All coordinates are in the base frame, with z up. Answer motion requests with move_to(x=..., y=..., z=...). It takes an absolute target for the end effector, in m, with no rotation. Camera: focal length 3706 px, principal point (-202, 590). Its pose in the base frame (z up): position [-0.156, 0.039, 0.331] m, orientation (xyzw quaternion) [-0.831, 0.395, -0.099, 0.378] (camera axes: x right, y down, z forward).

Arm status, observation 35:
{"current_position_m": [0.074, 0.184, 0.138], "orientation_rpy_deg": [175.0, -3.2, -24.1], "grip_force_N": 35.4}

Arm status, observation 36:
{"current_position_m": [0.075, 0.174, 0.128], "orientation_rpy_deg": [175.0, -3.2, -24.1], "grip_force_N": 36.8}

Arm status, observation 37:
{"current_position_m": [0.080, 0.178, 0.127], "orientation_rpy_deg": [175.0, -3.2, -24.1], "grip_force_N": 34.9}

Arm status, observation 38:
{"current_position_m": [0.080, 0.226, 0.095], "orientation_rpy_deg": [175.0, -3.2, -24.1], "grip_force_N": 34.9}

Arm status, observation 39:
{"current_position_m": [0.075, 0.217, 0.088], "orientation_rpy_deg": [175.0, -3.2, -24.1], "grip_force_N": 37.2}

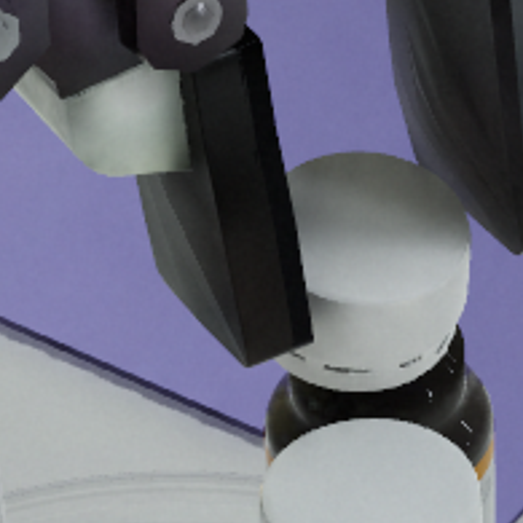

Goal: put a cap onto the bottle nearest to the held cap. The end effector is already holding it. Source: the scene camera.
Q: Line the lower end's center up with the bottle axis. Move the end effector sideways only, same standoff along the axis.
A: move_to(x=0.079, y=0.217, z=0.088)
